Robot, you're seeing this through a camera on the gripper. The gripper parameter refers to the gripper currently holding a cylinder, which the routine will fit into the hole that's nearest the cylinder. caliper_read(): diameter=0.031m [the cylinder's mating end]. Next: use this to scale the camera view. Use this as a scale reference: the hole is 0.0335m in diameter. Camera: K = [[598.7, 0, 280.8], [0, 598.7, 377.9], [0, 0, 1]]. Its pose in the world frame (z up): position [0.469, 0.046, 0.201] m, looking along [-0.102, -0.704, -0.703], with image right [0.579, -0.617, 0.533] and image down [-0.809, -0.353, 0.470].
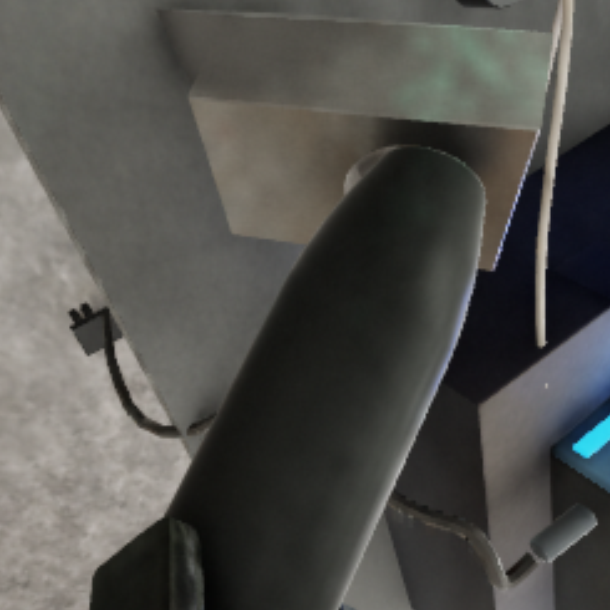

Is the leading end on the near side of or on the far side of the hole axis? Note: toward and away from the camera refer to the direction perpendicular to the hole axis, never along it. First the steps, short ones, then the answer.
Leading end at (433, 179), hole at (411, 197)
Gap along the axis ≈ 4.7 mm
Pushed straight in, it lands at (436, 163)
Its miss has a component of 37.5 px to the near side
Scale that way ≈ 3.05 px/mm
Offset = 37.5 / 3.05 = 12.3 mm
Answer: near side
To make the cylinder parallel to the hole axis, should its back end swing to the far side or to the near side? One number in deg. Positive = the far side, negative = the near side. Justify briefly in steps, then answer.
If it were straight, the cylinder would be seen about 47° from end-on
It's seen about 59° from end-on
Its back end leans 59 - 47 = 12° to the far side, so its leading end points to the near side
Answer: -12
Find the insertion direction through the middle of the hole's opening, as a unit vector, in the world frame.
[0.83, -0.11, -0.54]
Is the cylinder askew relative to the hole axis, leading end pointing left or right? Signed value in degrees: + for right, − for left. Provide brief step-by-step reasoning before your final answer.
Leading end at (433, 179)
50 mm back along its center line: (338, 378)
If it were straight, that would be at (389, 378)
The difference has a component of 51.4 px left
At about 5.0 px/mm, that's 51.4 / 5.0 = 10.3 mm
Its back end leans asin(10.3 / 50) = 12° that way, so its leading end points right
Answer: 12
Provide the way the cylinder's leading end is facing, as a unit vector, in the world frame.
[0.96, -0.06, -0.29]
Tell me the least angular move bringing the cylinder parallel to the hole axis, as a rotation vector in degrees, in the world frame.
[0, 16, -3]
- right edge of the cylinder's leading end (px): (486, 199)
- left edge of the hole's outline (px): (344, 186)
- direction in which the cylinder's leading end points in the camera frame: [0.44, -0.89, 0.15]
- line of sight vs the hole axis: 49°
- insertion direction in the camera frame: [0.26, -0.89, 0.37]
